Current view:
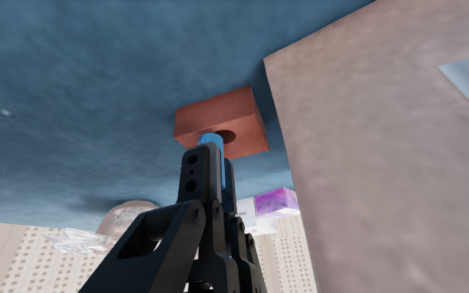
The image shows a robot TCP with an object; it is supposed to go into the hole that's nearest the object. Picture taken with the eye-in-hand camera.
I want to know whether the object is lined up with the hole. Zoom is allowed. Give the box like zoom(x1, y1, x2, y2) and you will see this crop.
zoom(170, 70, 270, 170)
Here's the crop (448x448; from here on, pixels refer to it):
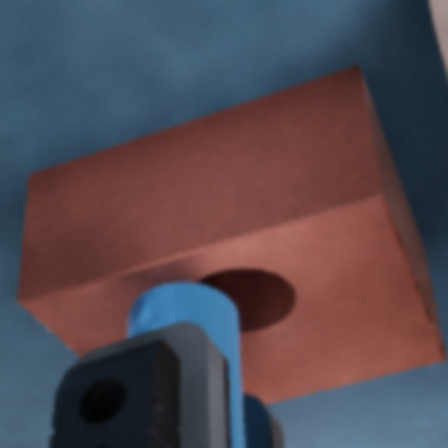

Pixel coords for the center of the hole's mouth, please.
(240, 302)

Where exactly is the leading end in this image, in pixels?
(183, 316)

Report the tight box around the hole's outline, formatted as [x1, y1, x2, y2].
[184, 268, 296, 332]

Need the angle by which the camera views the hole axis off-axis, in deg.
56

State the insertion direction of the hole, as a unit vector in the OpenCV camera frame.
[-0.09, -0.85, 0.52]

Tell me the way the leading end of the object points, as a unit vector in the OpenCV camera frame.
[-0.07, -0.80, 0.60]

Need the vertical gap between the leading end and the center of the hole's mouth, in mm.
3.6

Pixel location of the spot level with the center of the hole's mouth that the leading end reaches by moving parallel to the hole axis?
(183, 298)

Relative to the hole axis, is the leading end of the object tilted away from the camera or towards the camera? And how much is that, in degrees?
5° away

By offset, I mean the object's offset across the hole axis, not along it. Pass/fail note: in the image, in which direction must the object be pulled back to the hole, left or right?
Right

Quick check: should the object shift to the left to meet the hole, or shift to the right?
It should shift to the right.

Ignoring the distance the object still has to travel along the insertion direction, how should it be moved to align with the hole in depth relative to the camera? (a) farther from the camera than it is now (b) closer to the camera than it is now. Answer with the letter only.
a

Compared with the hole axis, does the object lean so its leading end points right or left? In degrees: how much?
1° right

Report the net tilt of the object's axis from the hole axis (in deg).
5
